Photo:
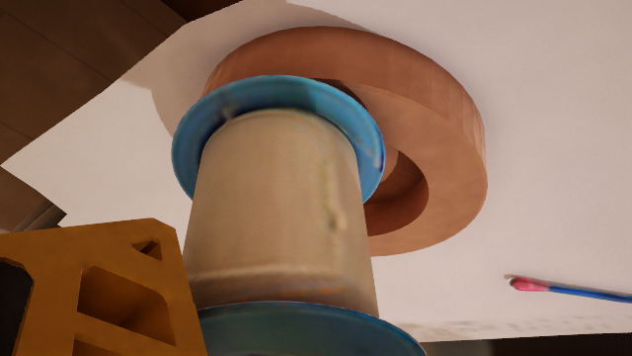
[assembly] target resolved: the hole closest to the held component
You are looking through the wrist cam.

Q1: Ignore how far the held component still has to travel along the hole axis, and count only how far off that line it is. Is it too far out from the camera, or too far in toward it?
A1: Too far in toward the camera, 23 mm.
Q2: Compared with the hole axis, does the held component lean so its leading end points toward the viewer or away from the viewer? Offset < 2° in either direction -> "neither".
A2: Away
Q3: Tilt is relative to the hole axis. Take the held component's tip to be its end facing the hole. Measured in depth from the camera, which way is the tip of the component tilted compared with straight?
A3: Away from the camera
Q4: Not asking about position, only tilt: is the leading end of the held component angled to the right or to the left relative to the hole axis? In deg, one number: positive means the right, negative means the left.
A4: -9.5
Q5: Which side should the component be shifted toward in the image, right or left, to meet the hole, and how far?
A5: Right, 15 mm
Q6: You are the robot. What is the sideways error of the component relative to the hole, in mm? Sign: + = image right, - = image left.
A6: -15 mm
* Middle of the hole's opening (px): (329, 190)
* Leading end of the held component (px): (279, 164)
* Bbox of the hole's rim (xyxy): [235, 126, 428, 237]
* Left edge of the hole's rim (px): (234, 171)
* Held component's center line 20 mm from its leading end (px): (278, 223)
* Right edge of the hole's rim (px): (424, 209)
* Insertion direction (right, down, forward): [0.16, -0.81, 0.56]
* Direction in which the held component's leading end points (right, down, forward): [-0.04, -0.70, 0.71]
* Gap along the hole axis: 10 mm
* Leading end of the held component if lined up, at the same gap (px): (325, 218)
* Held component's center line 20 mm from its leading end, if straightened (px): (263, 231)
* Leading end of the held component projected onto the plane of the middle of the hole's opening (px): (287, 135)
